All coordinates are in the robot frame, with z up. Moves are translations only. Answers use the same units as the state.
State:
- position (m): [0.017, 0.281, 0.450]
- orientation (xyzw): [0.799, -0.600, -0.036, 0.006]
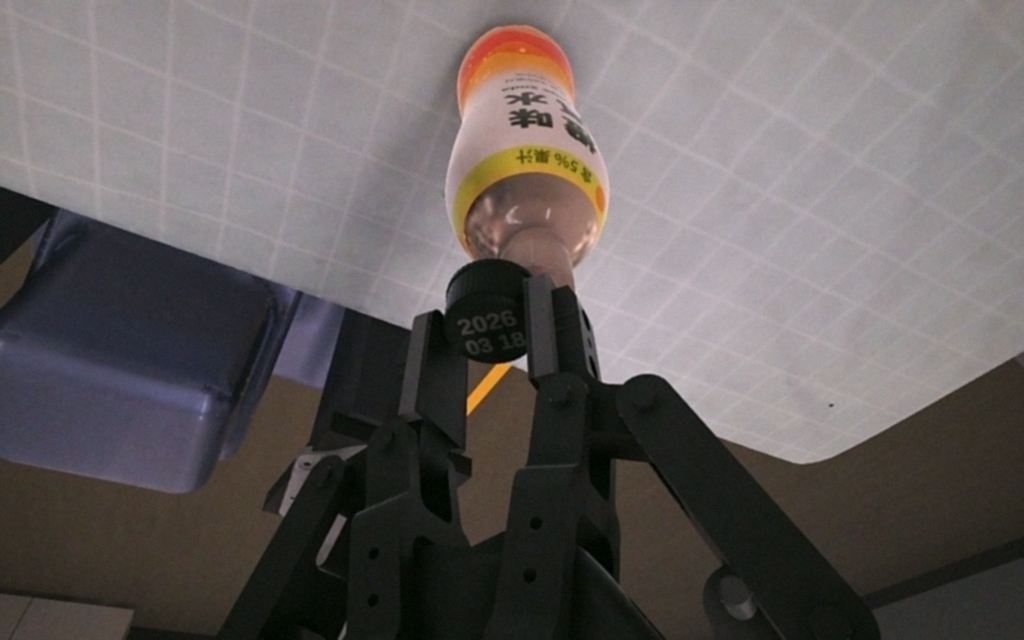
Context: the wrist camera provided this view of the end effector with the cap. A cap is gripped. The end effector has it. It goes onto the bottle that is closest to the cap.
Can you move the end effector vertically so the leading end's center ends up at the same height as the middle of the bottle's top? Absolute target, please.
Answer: [0.017, 0.281, 0.444]
